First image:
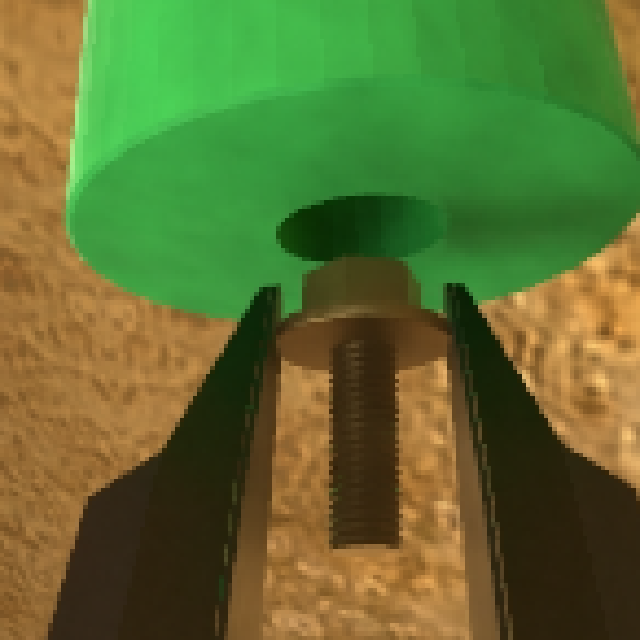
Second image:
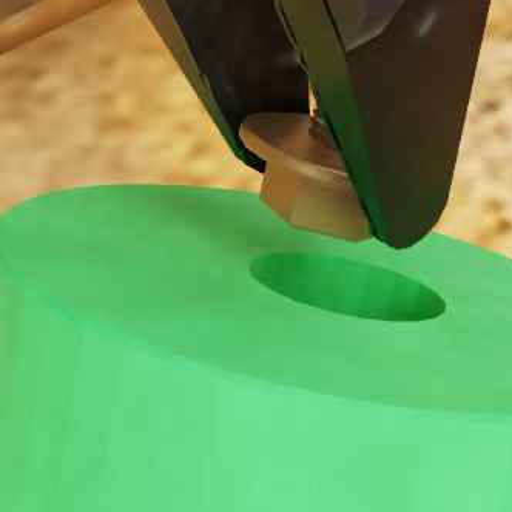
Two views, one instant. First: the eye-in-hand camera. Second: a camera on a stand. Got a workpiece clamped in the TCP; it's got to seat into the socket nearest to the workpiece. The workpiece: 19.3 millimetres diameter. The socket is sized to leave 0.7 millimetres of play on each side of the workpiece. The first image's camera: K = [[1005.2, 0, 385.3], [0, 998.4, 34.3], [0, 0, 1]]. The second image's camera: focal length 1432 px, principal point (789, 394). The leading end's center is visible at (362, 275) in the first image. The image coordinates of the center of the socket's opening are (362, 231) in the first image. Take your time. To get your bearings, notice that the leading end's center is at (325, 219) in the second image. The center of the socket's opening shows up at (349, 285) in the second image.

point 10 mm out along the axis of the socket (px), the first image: (369, 312)
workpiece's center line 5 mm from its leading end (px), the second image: (336, 173)
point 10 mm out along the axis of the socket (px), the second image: (368, 197)
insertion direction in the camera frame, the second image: [-0.29, 0.91, 0.28]
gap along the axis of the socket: 7.8 mm
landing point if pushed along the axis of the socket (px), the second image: (310, 290)
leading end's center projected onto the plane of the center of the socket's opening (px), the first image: (357, 210)
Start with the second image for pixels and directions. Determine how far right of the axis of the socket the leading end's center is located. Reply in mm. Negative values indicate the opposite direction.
-3.8
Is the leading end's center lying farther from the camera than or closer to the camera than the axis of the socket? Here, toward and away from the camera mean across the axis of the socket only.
closer
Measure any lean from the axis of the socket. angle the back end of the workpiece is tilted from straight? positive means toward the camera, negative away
+3°
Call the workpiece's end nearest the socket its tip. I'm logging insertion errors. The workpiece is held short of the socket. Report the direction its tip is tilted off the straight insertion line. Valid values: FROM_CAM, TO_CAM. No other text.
FROM_CAM
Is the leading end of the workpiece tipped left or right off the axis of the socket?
left
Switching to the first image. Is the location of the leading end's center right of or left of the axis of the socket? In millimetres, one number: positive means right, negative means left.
-0.4
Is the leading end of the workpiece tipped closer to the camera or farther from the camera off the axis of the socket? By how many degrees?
1 degree farther
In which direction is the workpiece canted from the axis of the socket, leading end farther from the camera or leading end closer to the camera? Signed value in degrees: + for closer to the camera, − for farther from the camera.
-1
